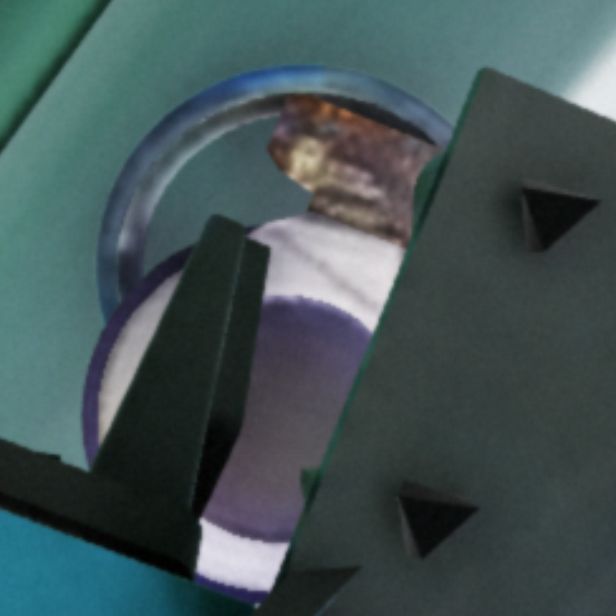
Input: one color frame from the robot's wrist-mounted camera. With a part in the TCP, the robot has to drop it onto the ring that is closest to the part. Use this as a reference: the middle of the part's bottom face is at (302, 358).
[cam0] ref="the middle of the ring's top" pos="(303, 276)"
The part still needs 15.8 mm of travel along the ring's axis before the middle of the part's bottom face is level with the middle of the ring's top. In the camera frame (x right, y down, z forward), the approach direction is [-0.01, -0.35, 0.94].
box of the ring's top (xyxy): [97, 74, 505, 463]
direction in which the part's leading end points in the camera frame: [-0.02, -0.22, 0.98]
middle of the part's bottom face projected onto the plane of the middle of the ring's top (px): (298, 309)

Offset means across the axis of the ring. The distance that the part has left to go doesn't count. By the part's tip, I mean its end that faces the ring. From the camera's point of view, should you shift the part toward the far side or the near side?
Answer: The near side

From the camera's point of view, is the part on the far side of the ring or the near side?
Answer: The far side

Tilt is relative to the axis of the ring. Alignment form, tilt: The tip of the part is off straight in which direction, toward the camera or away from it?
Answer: The tip is off straight by 7° away from the camera.

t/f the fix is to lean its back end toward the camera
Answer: false

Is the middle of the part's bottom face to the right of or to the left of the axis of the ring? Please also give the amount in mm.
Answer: 1 mm left

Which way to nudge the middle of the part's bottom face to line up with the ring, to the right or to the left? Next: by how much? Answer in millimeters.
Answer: 1 mm right
